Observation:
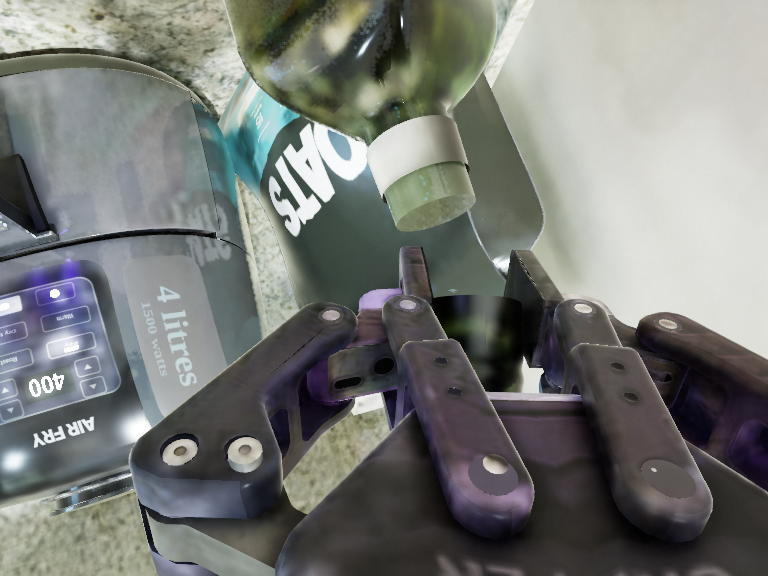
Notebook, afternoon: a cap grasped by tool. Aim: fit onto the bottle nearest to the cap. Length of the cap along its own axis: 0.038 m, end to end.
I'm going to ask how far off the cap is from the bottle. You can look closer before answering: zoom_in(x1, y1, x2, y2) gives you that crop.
zoom_in(220, 100, 550, 430)
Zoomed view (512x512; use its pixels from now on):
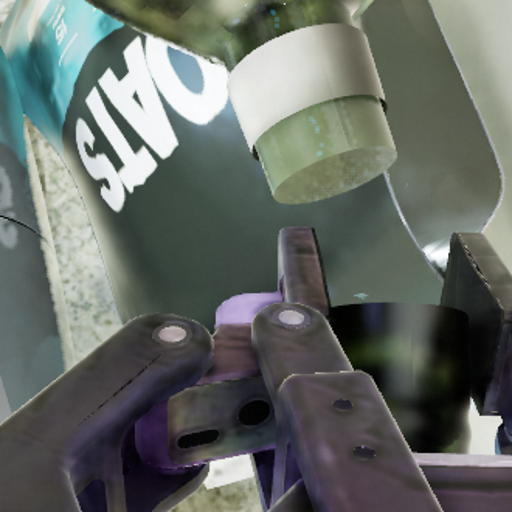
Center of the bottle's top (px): (335, 176)
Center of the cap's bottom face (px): (387, 318)
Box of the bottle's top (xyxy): [272, 146, 397, 204]
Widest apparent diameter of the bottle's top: 132 px
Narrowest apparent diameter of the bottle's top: 39 px
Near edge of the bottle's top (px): (328, 156)
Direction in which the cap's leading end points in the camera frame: [0.03, -0.98, 0.22]
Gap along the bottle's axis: 32.4 mm
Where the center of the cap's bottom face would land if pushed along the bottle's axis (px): (334, 168)
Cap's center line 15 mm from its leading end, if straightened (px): (413, 392)

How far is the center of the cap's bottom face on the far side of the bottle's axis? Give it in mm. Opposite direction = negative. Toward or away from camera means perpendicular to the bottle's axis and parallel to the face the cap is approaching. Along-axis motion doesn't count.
-5.4

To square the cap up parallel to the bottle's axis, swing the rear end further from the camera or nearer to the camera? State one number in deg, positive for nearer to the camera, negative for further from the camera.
-4.9

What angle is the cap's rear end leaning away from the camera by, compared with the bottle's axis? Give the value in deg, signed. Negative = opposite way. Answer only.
-4.9

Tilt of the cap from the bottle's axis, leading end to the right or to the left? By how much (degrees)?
Right, 18.3°

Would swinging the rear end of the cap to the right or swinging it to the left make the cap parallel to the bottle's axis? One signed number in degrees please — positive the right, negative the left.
18.3
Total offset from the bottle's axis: 5.4 mm
